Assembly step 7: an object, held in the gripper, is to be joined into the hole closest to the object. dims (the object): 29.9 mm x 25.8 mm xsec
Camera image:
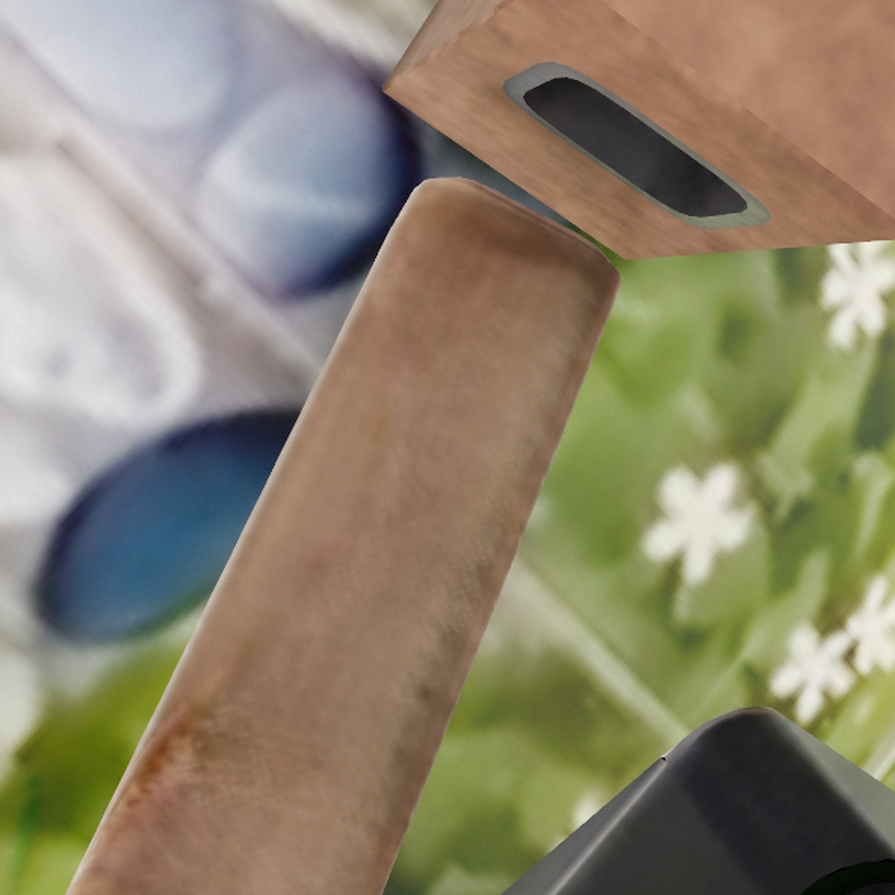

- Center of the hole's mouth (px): (632, 151)
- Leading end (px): (509, 244)
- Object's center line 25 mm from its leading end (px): (441, 399)
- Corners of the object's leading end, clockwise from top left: (444, 157), (629, 254), (566, 321), (397, 234)
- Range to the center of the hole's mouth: 20.3 cm
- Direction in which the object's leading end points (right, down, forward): [0.34, -0.81, 0.47]
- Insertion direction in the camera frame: [0.52, -0.84, 0.13]
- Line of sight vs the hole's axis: 74°
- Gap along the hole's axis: 18.7 mm
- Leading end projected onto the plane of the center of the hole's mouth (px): (580, 129)
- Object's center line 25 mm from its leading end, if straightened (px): (410, 402)
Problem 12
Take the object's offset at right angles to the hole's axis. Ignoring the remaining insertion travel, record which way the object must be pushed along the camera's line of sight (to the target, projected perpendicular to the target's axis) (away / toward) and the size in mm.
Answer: Toward, 4.3 mm
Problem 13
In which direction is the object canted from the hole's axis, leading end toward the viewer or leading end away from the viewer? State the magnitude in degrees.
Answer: Away, 21°
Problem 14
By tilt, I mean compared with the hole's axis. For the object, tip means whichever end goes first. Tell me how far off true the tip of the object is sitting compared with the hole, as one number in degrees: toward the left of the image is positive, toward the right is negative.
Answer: 7°
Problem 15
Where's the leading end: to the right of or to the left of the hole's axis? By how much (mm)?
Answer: Left, 7.4 mm
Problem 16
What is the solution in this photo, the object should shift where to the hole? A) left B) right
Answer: B
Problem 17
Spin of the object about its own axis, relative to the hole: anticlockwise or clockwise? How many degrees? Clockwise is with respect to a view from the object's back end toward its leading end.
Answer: Anticlockwise, 8°
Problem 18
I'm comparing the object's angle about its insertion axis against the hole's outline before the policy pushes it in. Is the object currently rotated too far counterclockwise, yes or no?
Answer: Yes.
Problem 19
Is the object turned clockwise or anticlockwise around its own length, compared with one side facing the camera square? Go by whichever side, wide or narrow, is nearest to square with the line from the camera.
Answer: Clockwise
